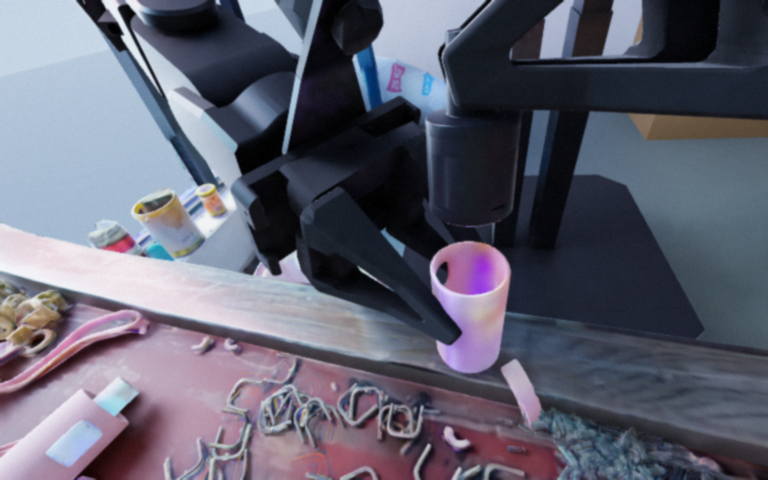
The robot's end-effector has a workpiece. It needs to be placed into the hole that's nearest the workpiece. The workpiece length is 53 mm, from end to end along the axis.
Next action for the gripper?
Tilt the workpiece's rear end 10° toward the viewer, pivoting on its bottom. Shift the workpiece 0.001 m toward the viewer. Then push it straight in.
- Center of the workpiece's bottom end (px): (470, 207)
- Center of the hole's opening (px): (469, 266)
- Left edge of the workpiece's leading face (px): (430, 208)
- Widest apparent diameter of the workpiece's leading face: 83 px
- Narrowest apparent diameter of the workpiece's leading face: 37 px
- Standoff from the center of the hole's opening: 0.029 m
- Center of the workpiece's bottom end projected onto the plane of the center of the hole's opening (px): (468, 265)
